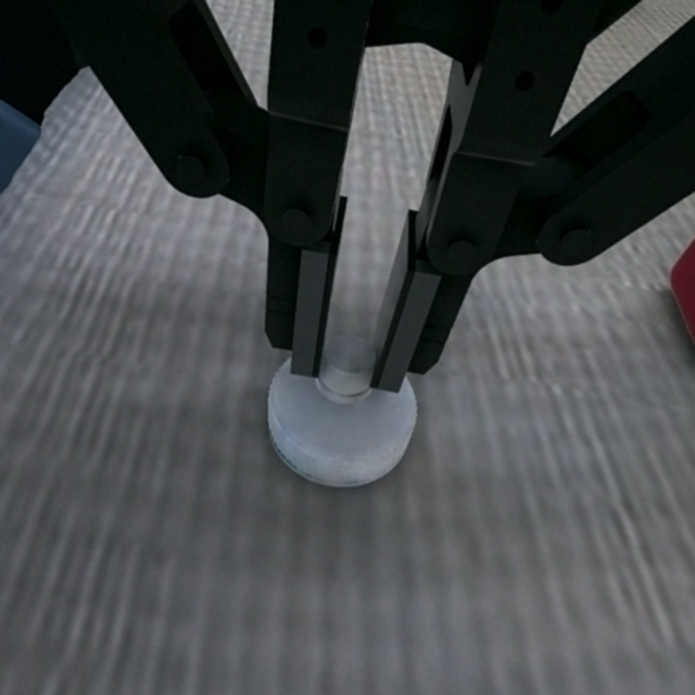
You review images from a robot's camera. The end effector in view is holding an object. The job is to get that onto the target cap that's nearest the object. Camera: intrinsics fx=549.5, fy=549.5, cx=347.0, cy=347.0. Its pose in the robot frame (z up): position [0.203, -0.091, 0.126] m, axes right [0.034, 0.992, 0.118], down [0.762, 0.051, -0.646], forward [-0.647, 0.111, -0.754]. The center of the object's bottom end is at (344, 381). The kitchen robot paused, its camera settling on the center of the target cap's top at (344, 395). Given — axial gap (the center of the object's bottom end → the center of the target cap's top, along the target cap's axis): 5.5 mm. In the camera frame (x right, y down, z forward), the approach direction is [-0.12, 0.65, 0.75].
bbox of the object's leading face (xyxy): [315, 360, 372, 403]
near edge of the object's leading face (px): (339, 404)
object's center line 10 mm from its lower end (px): (349, 354)
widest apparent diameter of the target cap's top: 146 px
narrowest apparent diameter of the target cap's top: 119 px
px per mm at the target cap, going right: 3.9
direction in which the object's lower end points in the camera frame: [-0.13, 0.66, 0.74]
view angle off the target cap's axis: 36°
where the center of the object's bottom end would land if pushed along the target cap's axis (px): (341, 394)
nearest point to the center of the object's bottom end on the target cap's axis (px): (346, 382)
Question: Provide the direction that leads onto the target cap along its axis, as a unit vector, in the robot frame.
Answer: [0.00, 0.00, -1.00]
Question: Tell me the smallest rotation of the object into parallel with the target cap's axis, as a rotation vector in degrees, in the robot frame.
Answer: [1, 1, 0]
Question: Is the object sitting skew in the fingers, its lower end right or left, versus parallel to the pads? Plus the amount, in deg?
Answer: right, 1°
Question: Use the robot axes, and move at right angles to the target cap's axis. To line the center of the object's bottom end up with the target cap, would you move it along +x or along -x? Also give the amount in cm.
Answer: 0.0 cm
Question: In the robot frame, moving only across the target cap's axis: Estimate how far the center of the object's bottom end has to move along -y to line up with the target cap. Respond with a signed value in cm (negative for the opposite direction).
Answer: -0.1
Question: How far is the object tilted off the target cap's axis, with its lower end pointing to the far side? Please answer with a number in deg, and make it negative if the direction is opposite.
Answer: -2
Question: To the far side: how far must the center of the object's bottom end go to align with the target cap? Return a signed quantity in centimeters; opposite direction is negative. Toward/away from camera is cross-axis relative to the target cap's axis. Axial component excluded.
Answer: 0.0
